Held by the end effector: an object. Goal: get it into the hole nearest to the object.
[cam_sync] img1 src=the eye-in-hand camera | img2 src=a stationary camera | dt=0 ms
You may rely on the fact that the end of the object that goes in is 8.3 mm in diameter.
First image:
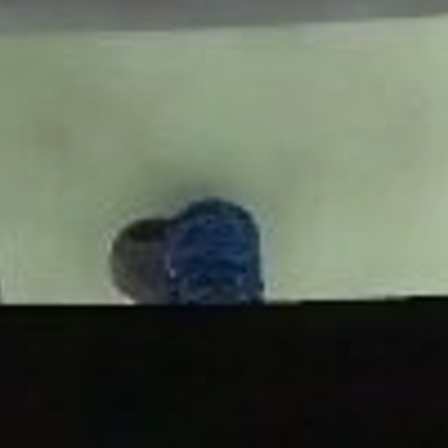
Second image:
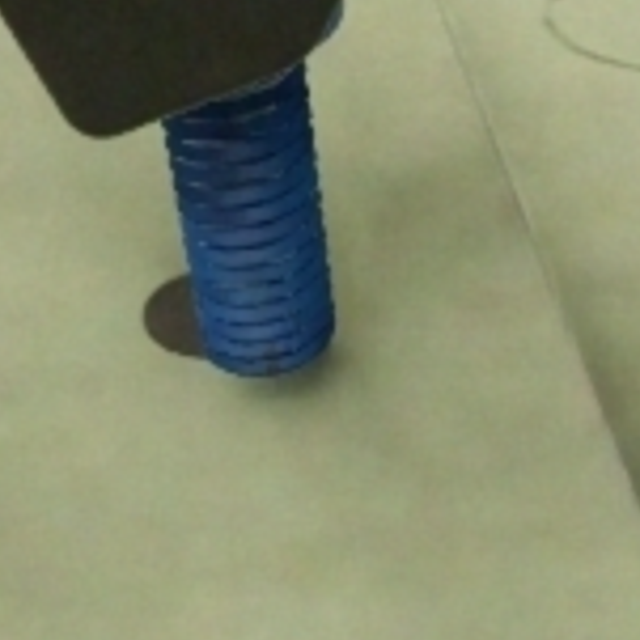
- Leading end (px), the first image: (211, 235)
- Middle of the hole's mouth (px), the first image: (158, 262)
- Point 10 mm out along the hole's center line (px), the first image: (167, 312)
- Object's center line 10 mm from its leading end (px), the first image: (214, 294)
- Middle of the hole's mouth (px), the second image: (213, 310)
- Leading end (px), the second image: (269, 337)
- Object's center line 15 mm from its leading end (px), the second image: (235, 118)
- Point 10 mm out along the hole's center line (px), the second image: (205, 181)
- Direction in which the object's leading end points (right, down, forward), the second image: [0.11, 0.81, 0.57]
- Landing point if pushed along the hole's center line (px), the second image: (269, 355)
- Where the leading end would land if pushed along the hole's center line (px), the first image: (210, 228)
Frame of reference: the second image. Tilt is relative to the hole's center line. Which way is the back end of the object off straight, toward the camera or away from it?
Away from the camera, by 4°.
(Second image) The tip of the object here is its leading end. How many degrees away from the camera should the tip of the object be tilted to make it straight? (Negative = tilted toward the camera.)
4°
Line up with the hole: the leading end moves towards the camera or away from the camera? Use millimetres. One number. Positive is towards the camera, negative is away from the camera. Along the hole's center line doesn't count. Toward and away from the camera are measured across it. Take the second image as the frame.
-4.6
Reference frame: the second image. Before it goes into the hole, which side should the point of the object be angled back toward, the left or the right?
It should be angled back toward the left.
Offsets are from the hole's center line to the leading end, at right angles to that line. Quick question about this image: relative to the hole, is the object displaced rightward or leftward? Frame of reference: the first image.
It's displaced rightward.
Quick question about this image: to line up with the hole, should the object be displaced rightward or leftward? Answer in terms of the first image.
It should be displaced leftward.
